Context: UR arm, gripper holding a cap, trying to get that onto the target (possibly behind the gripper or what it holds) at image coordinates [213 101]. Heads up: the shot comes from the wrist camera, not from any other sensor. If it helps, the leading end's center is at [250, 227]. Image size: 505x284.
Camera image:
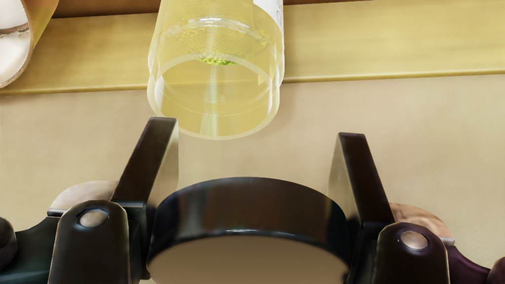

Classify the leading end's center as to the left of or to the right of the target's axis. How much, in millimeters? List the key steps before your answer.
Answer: Leading end at [250, 227], target at [213, 101]
Gap along the axis ≈ 41.2 mm
Pushed straight on, it lands at [253, 94]
Its miss has a component of 39.3 px to the right
Scale that way ≈ 3.46 px/mm
Offset = 39.3 / 3.46 = 11.4 mm
=> right, 11.4 mm
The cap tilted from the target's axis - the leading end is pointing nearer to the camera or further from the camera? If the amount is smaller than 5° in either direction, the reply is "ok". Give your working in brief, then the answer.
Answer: If it were straight, the cap would be seen about 65° from end-on
It's seen about 64° from end-on
Its rear end leans 65 - 64 = 1° nearer to the camera, so its leading end points further from the camera
=> ok
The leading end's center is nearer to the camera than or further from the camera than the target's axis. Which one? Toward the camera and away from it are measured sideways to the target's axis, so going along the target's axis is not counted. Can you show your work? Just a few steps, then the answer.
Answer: Leading end at [250, 227], target at [213, 101]
Gap along the axis ≈ 41.2 mm
Pushed straight on, it lands at [253, 94]
Its miss has a component of 9.5 px nearer to the camera
Scale that way ≈ 2.29 px/mm
Offset = 9.5 / 2.29 = 4.1 mm
=> nearer
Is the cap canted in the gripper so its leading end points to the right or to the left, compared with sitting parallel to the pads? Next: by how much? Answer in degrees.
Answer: left, 2°
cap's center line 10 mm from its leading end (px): [248, 269]
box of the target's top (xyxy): [148, 51, 279, 140]
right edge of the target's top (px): [279, 105]
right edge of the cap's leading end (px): [343, 232]
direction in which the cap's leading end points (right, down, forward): [0.02, -0.80, 0.61]
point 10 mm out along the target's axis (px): [211, 128]
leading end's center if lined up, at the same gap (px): [201, 232]
